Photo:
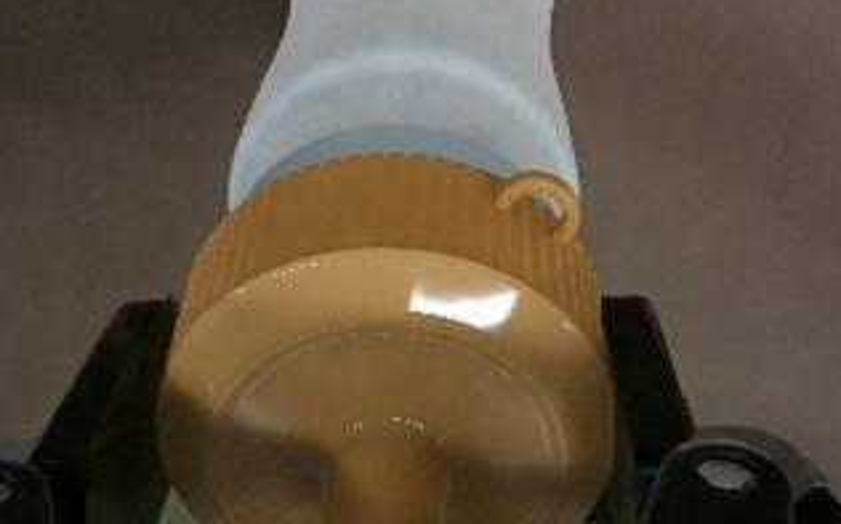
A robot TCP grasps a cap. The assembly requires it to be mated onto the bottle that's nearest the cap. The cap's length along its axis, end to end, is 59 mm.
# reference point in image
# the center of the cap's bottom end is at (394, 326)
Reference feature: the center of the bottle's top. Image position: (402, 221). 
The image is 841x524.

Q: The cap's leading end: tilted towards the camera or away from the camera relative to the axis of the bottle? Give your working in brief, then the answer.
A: Leading end at (394, 326)
20 mm back along its center line: (386, 455)
If it were straight, that would be at (384, 445)
The difference has a component of 9.7 px away from the camera
At about 7.18 px/mm, that's 9.7 / 7.18 = 1.4 mm
Its tail end leans asin(1.4 / 20) = 4° that way, so its leading end points towards the camera
Final answer: Towards
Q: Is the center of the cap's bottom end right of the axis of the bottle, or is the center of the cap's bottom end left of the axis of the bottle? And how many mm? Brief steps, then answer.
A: Leading end at (394, 326), bottle at (402, 221)
Gap along the axis ≈ 23.3 mm
Pushed straight on, it lands at (403, 221)
Its miss has a component of 1.0 px right
Scale that way ≈ 6.85 px/mm
Offset = 1.0 / 6.85 = 0.1 mm
Final answer: Right, 0.1 mm
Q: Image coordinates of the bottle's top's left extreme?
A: (230, 207)
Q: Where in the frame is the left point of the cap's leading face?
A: (184, 312)
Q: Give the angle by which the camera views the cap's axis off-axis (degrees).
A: 42 deg
